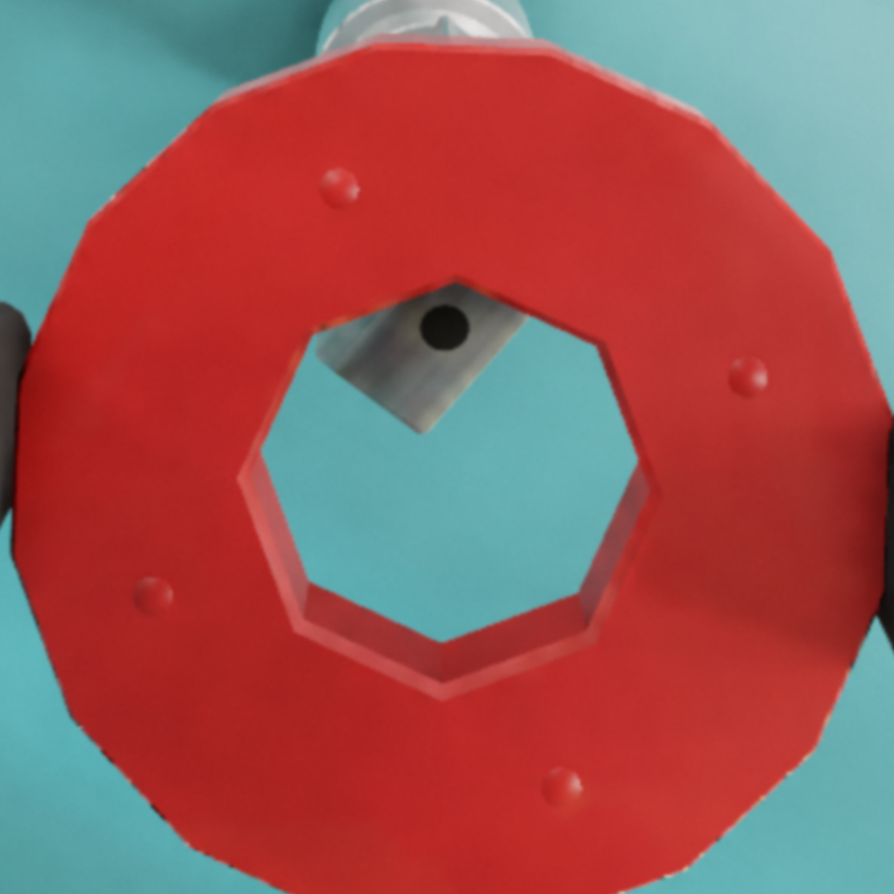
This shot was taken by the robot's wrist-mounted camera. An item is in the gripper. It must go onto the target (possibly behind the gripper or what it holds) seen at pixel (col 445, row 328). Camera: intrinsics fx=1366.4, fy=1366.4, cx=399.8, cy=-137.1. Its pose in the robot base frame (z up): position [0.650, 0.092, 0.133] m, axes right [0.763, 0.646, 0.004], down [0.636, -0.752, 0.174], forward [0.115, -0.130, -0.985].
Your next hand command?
Tilt the item's rear end 11° away from the viewer, pivoting on its leading end. Then guide it straight on.
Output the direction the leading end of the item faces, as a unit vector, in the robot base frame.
[0.13, -0.13, -0.98]
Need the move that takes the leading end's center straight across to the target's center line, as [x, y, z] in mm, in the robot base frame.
[0.1, 0.4, 0.0]
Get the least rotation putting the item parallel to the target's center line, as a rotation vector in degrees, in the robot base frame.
[7, 8, 0]
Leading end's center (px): (447, 446)
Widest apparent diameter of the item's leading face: 843 px
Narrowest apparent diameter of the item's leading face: 817 px
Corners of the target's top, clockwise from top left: (468, 210), (565, 288), (422, 441), (326, 367)
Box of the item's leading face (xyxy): [35, 32, 863, 863]
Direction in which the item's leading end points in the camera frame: [0.01, 0.01, 1.00]
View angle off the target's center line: 29°
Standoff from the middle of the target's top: 12 mm
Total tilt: 11°
